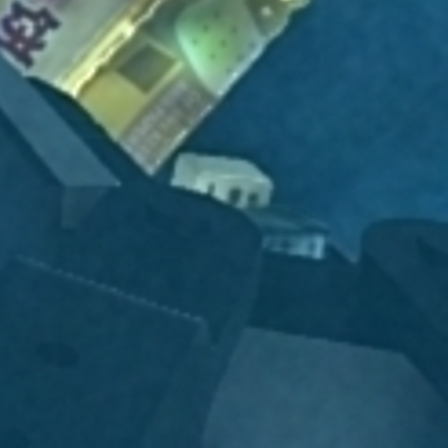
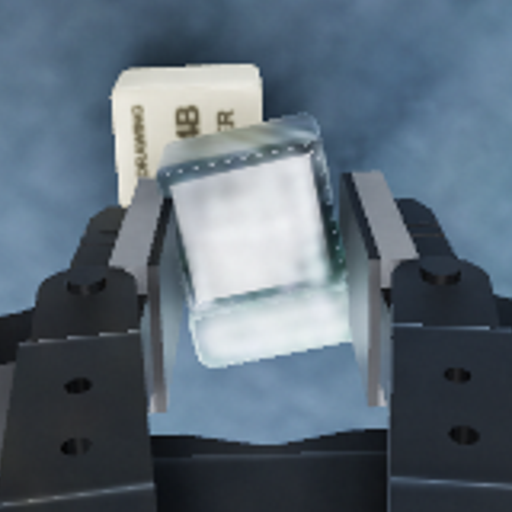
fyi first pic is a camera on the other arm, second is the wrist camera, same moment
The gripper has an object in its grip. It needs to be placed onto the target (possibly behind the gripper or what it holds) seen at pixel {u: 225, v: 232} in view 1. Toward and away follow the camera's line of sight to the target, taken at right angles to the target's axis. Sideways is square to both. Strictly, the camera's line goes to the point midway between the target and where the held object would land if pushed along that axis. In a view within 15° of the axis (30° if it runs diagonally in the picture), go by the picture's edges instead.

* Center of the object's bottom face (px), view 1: (260,252)
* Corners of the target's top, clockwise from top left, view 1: (201,174), (275,182), (248,289), (175,281)
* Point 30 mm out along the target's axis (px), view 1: (278,285)
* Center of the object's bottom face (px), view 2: (258,219)
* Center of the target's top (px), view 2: (192,195)
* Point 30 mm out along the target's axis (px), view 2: (183,268)
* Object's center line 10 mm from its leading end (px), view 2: (259,243)
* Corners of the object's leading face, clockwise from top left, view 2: (159,141), (314,108), (353,293), (206,323)
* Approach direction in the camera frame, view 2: [-0.04, -0.27, 0.96]
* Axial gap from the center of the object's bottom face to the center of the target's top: 3 mm
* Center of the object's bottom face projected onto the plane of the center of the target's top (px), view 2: (258,214)
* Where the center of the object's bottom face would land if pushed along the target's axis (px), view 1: (255,247)
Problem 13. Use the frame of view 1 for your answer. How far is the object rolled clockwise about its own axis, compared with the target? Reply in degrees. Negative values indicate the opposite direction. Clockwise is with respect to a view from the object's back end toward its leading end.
-10.0
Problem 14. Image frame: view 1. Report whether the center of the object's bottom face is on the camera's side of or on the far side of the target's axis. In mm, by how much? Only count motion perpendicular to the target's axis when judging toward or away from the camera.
12 mm to the far side
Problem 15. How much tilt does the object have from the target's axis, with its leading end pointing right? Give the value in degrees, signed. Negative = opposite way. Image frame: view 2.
0.9
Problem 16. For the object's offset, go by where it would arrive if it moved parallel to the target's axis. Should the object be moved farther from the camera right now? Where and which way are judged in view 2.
No
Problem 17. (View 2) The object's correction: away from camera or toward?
Toward the camera.
